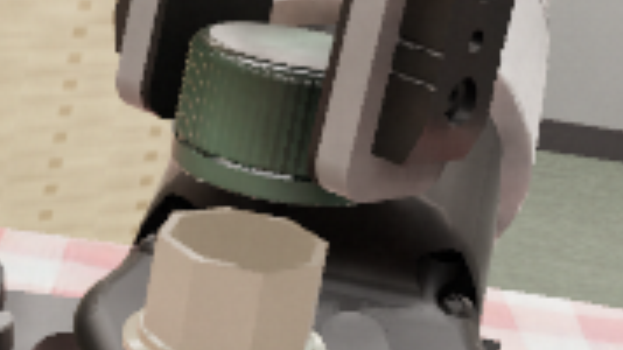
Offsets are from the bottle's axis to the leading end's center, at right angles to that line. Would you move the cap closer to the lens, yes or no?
No
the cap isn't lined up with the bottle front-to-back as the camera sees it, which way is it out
forward, toward the camera
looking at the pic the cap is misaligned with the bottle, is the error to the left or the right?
to the right
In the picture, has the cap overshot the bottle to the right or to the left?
It has overshot to the right.
